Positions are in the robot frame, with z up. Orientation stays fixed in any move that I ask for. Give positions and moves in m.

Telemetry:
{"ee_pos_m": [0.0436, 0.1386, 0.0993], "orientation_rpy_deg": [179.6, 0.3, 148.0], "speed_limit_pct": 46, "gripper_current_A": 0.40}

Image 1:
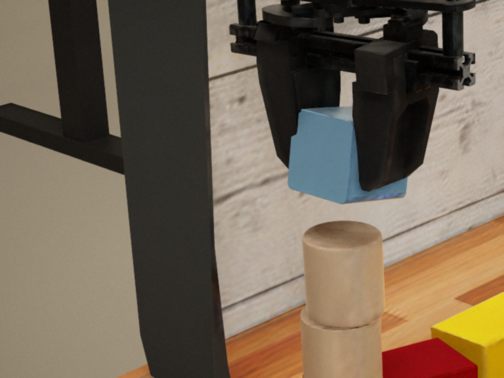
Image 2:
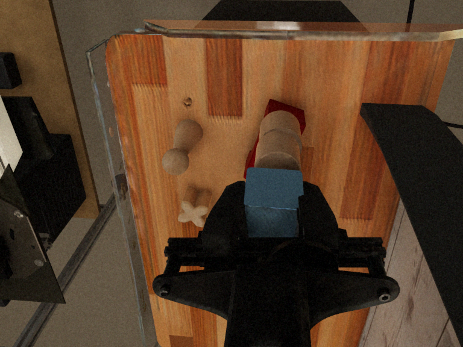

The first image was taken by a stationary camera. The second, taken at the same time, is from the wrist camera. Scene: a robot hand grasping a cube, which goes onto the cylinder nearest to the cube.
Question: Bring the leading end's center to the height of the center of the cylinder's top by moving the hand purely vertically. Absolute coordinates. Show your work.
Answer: Now at [0.0436, 0.1386, 0.0993]
Move by [0.0000, 0.0000, -0.0158]
x: 0.0436 + 0.0000 = 0.0436
y: 0.1386 + 0.0000 = 0.1386
z: 0.0993 - 0.0158 = 0.0835
Answer: [0.0436, 0.1386, 0.0835]
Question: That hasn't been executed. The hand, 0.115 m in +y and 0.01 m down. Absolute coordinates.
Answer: [0.0436, 0.2536, 0.0893]
